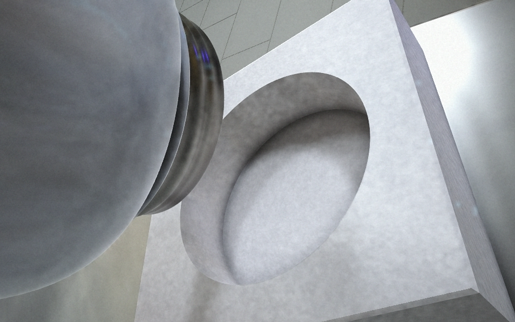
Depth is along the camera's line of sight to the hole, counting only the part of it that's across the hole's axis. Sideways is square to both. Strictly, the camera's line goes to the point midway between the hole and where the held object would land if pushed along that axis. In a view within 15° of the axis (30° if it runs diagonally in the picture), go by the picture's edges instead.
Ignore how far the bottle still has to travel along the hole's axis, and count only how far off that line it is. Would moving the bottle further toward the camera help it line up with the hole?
Yes
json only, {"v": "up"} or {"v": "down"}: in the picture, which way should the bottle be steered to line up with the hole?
{"v": "up"}
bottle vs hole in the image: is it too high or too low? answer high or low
low
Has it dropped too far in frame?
Yes
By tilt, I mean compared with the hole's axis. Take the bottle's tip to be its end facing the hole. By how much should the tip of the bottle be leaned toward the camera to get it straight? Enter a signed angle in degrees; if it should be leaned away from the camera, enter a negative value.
16°
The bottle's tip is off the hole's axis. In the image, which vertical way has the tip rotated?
Up
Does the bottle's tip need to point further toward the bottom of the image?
Yes
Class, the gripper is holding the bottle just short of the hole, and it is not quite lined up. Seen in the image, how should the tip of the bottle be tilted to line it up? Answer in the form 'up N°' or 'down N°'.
down 18°
